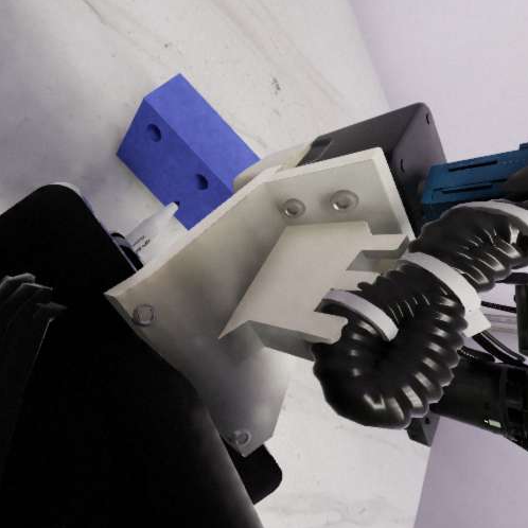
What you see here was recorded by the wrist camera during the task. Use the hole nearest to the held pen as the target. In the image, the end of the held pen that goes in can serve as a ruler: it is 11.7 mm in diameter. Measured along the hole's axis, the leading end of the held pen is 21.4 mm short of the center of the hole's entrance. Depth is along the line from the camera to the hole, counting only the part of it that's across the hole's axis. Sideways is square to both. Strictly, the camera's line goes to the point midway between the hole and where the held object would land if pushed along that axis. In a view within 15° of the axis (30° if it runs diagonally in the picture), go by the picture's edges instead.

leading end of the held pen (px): (179, 201)
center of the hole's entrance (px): (199, 181)
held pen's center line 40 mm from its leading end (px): (136, 240)
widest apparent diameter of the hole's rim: 19 px
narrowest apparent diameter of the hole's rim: 13 px
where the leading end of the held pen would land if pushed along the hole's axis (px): (197, 183)

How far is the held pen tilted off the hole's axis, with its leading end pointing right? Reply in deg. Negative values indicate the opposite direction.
3

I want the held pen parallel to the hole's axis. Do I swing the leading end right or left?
left

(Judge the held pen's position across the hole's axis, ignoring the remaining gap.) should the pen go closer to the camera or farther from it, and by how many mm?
closer to the camera, 2.1 mm

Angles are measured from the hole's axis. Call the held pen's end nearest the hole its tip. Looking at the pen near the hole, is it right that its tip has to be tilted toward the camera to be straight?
No

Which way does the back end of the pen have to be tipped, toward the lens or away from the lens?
Toward the lens
